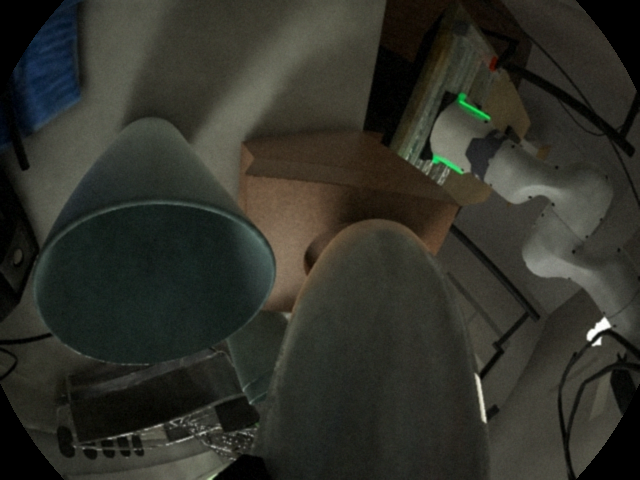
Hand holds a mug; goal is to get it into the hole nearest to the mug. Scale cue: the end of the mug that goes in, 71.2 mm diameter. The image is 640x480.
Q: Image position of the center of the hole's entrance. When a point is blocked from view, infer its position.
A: [352, 263]
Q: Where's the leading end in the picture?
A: [375, 255]
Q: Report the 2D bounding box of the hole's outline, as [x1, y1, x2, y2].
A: [303, 222, 399, 295]
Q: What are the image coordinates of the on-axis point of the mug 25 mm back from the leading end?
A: [376, 285]
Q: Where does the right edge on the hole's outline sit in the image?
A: [399, 250]
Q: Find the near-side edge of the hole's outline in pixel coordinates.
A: [340, 224]
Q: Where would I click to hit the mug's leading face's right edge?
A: [421, 249]
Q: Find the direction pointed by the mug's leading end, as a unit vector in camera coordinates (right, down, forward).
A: [0.14, -0.66, 0.74]
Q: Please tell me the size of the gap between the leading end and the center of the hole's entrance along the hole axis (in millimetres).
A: 11
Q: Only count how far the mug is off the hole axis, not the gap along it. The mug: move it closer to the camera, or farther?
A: Farther
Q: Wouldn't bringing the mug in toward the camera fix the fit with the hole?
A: No
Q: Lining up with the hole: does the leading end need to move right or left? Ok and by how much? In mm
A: 17 mm left
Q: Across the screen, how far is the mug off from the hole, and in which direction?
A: 17 mm to the right
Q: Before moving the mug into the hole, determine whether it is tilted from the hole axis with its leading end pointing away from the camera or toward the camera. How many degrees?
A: 2° toward
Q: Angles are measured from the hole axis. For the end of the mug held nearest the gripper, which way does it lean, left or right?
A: left
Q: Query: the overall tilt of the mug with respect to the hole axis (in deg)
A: 11
